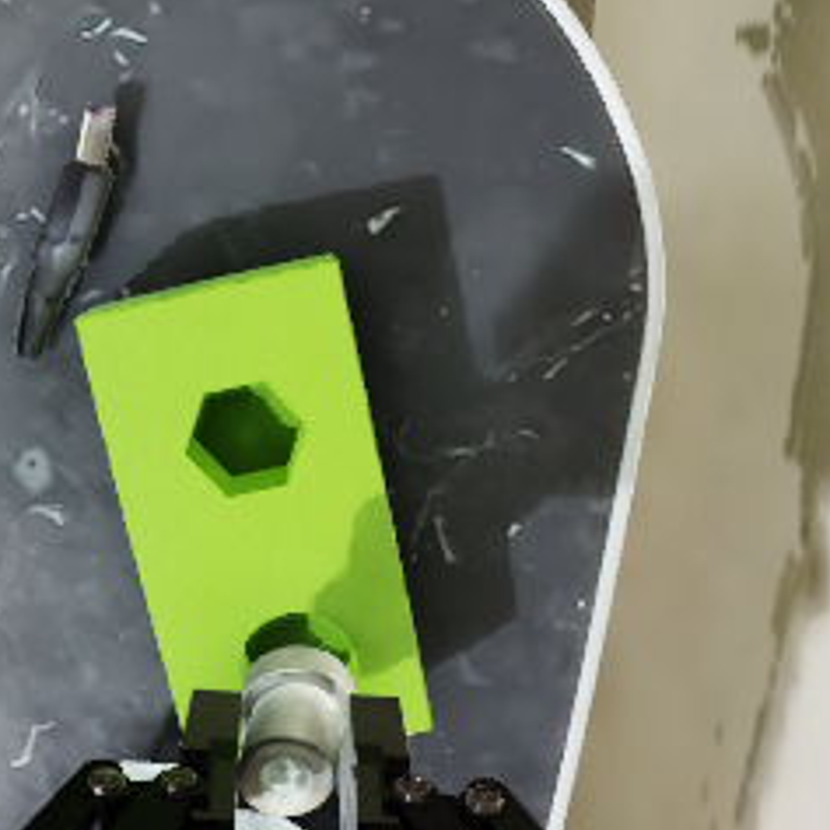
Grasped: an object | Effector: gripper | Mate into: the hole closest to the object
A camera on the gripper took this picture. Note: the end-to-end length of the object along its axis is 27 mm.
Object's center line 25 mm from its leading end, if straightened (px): [300, 758]
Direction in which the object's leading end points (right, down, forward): [-0.01, -0.41, 0.91]
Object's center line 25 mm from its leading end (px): [298, 781]

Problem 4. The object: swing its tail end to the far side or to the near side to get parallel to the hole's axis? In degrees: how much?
Near side, 10°
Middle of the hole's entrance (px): [299, 669]
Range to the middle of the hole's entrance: 22.0 cm
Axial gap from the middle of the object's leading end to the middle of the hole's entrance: 15 mm
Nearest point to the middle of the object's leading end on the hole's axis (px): [300, 701]

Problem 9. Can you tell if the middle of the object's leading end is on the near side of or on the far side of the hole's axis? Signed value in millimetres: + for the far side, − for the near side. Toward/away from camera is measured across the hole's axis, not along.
-2

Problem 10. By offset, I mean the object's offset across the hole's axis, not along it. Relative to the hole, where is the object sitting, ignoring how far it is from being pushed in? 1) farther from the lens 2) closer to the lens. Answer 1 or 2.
2
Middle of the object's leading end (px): [298, 693]
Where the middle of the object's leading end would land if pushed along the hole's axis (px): [297, 661]
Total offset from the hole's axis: 2 mm
